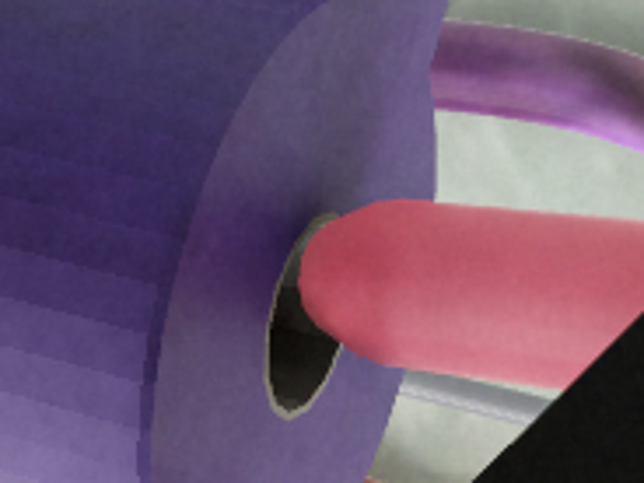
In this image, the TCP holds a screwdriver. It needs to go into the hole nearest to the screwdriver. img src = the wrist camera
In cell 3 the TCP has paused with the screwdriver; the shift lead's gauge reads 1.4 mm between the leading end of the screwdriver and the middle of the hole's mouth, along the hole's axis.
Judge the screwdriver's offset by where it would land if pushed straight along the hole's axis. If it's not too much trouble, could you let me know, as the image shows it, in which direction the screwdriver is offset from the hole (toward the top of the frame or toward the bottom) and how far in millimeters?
Toward the top of the frame, 2.8 mm
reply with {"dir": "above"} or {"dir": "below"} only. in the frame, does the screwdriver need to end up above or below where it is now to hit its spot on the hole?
{"dir": "below"}
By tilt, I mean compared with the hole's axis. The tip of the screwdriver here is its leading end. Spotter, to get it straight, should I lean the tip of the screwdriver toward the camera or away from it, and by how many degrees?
Toward the camera, 23°
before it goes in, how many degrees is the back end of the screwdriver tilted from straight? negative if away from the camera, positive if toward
+23°
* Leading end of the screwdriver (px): (338, 275)
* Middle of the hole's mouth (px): (311, 316)
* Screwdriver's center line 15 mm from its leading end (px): (526, 300)
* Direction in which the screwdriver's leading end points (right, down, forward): [-0.71, -0.15, 0.68]
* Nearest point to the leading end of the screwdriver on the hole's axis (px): (332, 321)
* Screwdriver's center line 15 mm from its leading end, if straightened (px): (569, 331)
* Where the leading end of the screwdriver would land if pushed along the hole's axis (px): (317, 270)
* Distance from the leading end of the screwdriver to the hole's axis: 2.9 mm
